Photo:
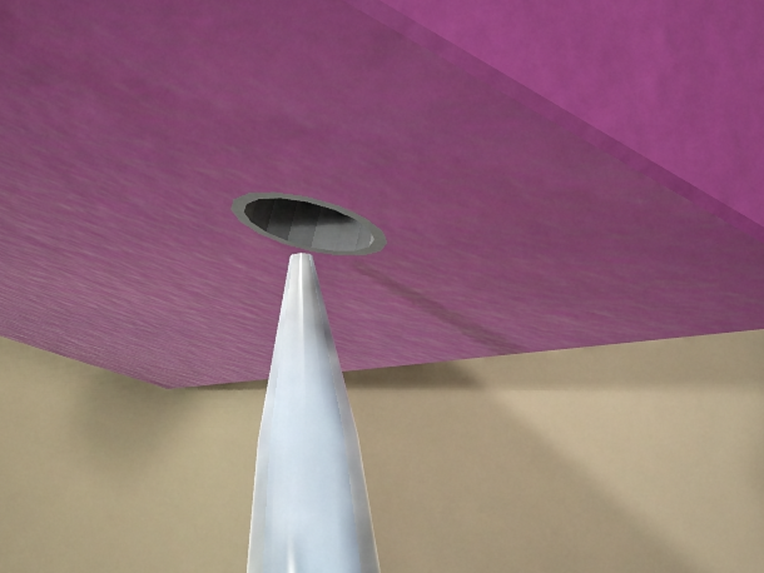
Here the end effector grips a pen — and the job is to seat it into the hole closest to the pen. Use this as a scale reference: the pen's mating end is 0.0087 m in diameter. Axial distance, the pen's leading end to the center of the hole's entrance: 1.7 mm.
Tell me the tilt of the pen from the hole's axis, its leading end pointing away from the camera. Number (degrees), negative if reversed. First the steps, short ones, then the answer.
If it were straight, the pen would be seen about 73° from end-on
It's seen about 74° from end-on
Its tail end leans 74 - 73 = 1° farther from the camera, so its leading end points closer to the camera
Final answer: -1
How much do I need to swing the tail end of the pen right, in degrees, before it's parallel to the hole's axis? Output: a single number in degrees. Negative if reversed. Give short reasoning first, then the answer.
Leading end at [301, 256]
10 mm back along its center line: [306, 393]
If it were straight, that would be at [267, 390]
The difference has a component of 39.2 px right
At about 14.42 px/mm, that's 39.2 / 14.42 = 2.7 mm
Its tail end leans asin(2.7 / 10) = 16° that way, so its leading end points left
Final answer: -16
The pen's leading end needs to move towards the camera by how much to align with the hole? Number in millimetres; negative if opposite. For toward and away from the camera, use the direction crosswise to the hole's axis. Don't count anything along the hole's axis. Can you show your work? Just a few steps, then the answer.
Leading end at [301, 256], hole at [308, 225]
Gap along the axis ≈ 1.7 mm
Pushed straight in, it lands at [306, 235]
Its miss has a component of 9.3 px farther from the camera
Scale that way ≈ 4.43 px/mm
Offset = 9.3 / 4.43 = 2.1 mm
Final answer: +2.1
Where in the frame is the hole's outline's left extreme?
[243, 209]
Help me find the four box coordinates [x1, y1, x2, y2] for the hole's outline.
[244, 198, 372, 250]
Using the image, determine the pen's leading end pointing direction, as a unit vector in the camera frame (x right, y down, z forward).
[-0.06, -0.95, 0.30]
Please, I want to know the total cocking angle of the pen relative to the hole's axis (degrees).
16 deg
